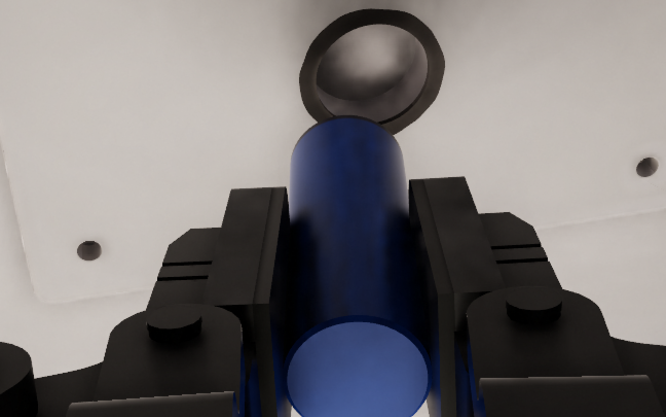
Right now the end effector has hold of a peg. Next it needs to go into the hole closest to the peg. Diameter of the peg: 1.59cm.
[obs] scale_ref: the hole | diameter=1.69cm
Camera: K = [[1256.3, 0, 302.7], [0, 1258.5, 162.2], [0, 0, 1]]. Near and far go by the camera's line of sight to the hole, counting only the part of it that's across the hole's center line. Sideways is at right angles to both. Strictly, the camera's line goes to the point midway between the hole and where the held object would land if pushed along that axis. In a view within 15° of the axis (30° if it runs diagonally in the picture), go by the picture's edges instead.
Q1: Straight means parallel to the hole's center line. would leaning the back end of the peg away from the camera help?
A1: yes
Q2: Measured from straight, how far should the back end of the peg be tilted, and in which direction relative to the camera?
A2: 8°, away from the camera
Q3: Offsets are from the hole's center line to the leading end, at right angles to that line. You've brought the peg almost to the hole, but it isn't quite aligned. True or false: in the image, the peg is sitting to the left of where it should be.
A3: True
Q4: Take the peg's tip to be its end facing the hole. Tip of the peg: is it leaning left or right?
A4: Right.
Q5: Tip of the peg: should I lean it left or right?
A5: Left.
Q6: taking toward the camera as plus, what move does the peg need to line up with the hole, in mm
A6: +3 mm
